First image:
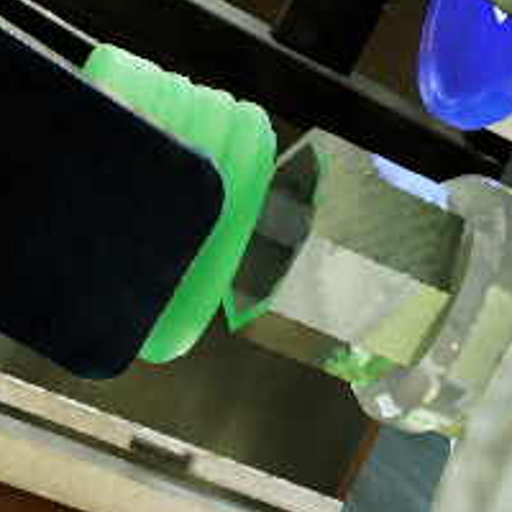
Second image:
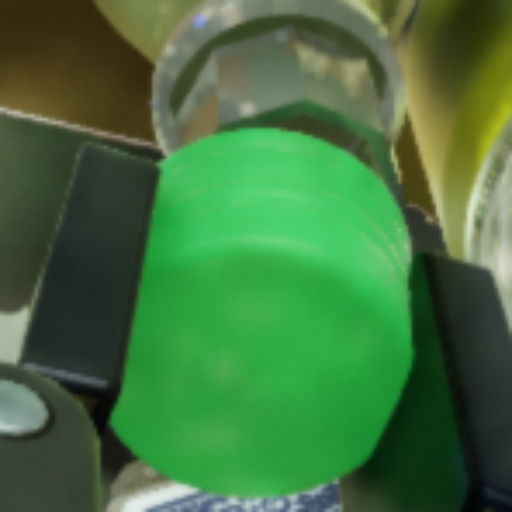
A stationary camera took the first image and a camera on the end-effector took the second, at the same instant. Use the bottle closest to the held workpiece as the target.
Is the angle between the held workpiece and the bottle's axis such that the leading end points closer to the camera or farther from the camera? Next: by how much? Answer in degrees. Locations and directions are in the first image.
6° closer
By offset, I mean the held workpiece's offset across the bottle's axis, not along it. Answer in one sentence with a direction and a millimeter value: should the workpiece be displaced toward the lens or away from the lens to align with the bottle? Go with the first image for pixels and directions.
It should be displaced 2.4 mm toward the lens.
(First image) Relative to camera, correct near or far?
Near
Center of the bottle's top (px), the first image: (273, 229)
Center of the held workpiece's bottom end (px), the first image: (224, 242)
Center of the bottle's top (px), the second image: (293, 199)
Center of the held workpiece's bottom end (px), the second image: (264, 245)
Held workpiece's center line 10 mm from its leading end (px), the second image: (257, 315)
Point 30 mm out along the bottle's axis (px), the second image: (325, 428)
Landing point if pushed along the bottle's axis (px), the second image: (261, 224)
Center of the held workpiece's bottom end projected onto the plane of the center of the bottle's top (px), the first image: (253, 255)
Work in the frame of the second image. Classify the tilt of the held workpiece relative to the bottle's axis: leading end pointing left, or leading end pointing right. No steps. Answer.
Right
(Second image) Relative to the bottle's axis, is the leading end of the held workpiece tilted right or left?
Right
